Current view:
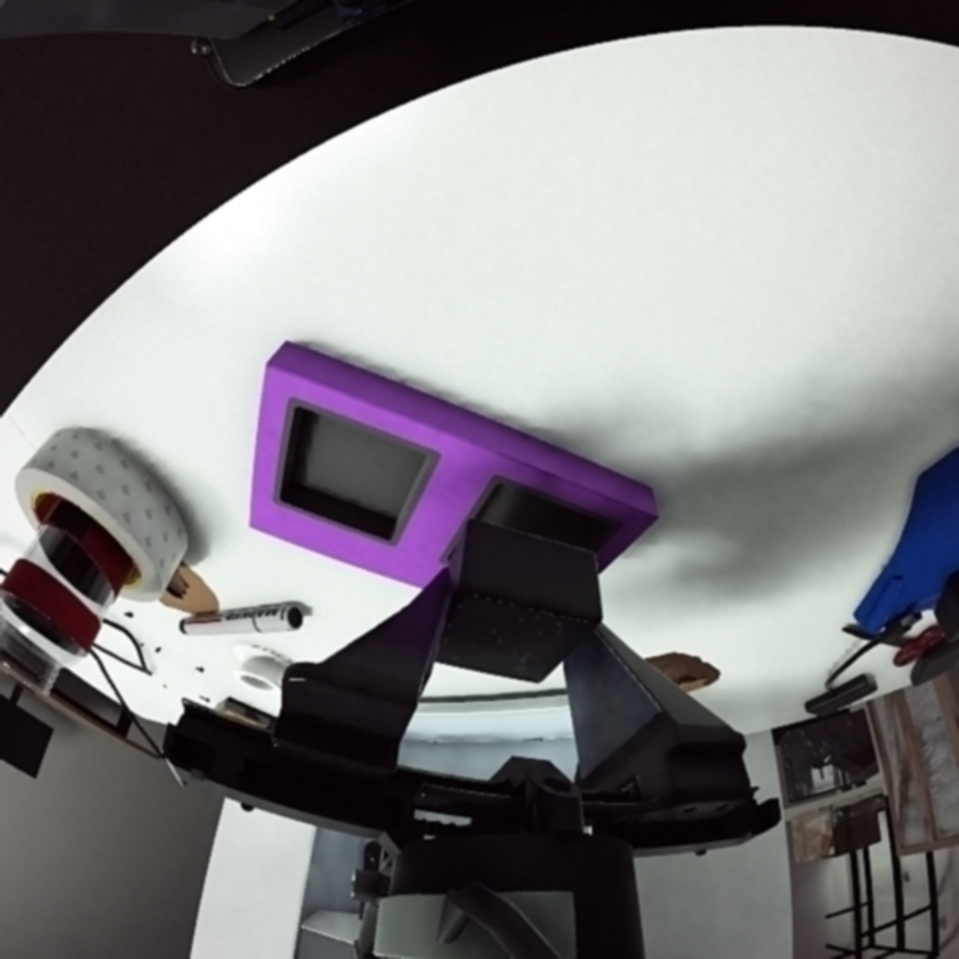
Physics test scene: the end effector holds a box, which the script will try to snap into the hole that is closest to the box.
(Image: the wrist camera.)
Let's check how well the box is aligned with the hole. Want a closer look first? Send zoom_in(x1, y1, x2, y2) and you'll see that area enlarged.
zoom_in(370, 330, 740, 700)
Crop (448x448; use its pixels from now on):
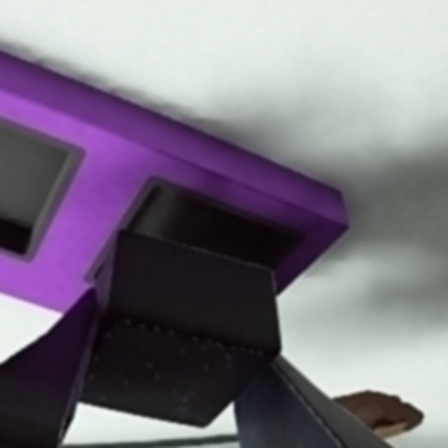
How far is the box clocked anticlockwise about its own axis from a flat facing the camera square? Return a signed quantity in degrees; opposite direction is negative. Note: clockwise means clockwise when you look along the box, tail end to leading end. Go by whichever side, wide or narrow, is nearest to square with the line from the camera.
-19
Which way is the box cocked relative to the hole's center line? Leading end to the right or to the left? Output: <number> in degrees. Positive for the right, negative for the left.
0
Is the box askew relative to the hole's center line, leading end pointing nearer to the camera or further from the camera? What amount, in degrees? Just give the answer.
3° further
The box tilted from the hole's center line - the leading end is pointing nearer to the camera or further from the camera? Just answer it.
further
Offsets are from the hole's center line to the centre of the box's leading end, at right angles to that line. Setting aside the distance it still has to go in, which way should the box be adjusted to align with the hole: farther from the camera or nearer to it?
Farther
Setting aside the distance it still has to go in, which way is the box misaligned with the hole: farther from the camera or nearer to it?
Nearer
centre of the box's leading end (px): (169, 297)
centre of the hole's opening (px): (189, 260)
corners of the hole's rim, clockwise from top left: (155, 183), (296, 237), (215, 318), (91, 279)
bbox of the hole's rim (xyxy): [91, 183, 296, 318]
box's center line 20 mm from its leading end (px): (167, 351)
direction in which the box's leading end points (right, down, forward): [0.08, -0.64, 0.77]
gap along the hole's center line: 17.0 mm
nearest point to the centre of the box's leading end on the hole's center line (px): (188, 302)
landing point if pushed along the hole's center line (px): (171, 256)
